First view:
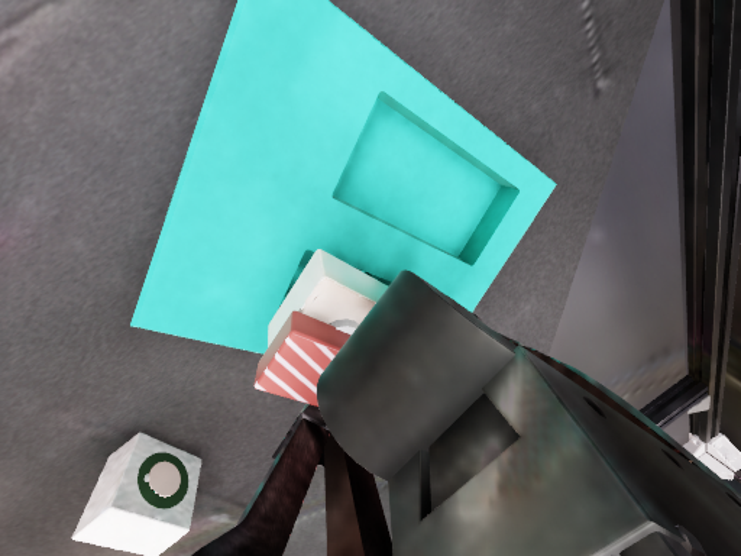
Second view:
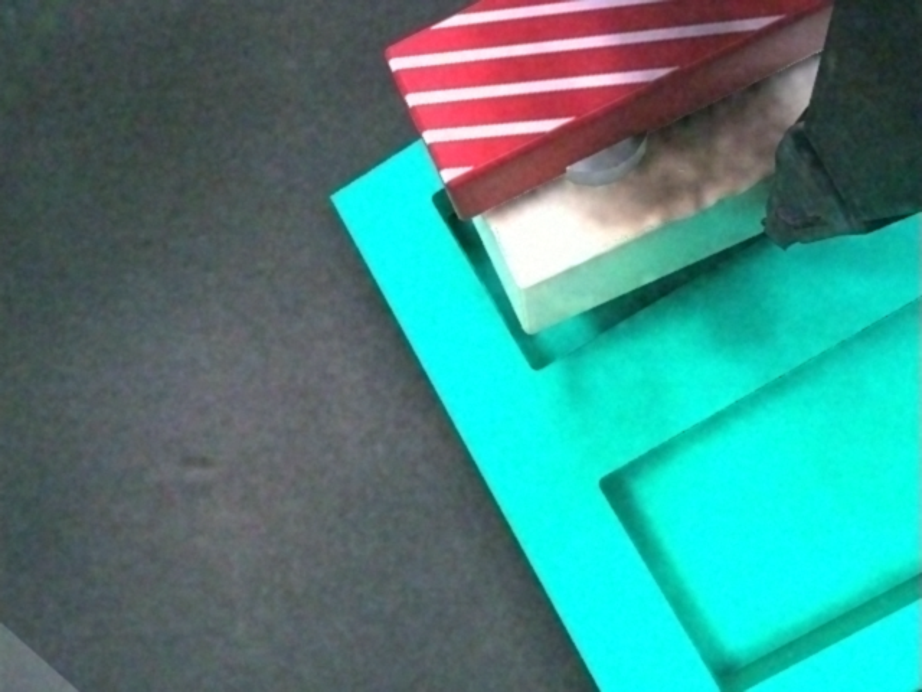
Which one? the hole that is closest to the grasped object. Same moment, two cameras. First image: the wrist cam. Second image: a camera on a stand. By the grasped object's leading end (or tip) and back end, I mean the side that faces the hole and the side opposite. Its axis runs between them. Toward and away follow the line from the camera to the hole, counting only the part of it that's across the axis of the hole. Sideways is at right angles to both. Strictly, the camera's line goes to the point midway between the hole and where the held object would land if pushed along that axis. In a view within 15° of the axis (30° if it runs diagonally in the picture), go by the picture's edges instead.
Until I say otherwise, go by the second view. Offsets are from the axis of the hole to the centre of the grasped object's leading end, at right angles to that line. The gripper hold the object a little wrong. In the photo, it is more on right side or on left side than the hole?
Right side
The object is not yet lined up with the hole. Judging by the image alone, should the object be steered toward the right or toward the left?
Toward the left
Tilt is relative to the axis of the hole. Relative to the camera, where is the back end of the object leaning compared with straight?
Away from the camera
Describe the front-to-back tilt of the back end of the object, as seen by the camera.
Leaning away from the camera
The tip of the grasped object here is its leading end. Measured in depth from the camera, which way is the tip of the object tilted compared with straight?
Toward the camera
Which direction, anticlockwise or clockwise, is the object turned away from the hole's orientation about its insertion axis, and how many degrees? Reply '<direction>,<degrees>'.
clockwise,6
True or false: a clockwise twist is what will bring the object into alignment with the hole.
False
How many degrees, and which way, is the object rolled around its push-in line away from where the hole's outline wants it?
6° clockwise.
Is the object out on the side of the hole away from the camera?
No
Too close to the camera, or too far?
Too close.
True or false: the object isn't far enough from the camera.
True
